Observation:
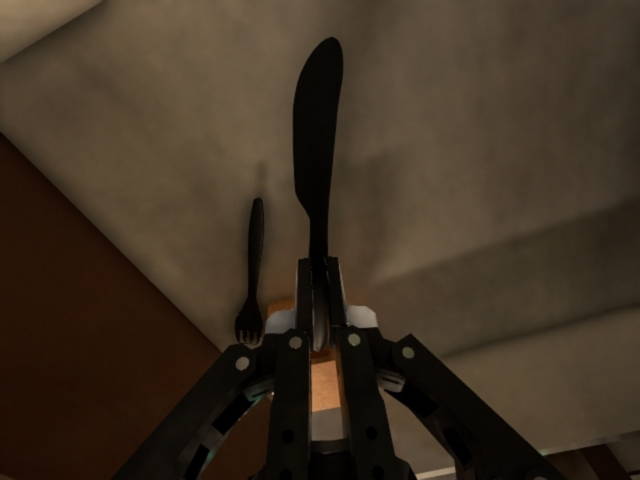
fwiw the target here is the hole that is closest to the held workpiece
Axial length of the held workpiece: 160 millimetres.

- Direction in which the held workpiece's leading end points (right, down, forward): [0.00, 0.83, 0.56]
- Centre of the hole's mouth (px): (318, 354)
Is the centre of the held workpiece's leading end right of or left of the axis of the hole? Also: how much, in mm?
0.8 mm right
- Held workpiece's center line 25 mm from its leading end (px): (317, 322)
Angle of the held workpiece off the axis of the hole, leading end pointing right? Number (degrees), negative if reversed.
-12.1
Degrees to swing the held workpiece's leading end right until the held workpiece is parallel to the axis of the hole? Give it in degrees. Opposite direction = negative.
12.1
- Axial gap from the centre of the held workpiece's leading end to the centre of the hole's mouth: 3.6 mm
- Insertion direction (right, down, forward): [0.22, 0.81, 0.55]
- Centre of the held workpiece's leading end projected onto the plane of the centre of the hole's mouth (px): (318, 353)
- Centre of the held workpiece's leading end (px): (317, 349)
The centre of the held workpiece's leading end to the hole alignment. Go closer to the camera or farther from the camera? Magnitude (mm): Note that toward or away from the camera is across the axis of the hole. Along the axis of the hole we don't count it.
0.4 mm closer
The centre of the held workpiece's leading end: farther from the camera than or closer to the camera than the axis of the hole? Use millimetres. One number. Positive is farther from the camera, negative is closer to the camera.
0.4
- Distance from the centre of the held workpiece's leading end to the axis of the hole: 0.9 mm
